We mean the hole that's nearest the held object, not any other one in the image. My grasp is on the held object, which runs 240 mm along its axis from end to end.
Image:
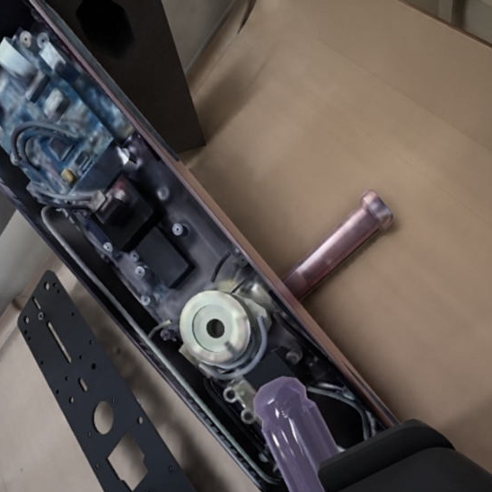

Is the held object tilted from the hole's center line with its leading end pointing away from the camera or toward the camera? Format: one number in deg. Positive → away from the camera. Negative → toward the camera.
-6
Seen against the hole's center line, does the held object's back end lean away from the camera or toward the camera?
away
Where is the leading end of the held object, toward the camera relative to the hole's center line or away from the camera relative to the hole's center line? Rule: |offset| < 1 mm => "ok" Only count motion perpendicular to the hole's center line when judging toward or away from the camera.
away
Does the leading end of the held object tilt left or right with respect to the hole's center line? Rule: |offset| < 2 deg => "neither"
neither
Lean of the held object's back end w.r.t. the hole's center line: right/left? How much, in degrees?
right, 1 deg
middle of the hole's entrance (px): [107, 29]
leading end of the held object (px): [271, 382]
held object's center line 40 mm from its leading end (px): [316, 475]
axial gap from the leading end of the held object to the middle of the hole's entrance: 242 mm
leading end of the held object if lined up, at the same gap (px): [268, 382]
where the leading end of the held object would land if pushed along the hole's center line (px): [112, 34]
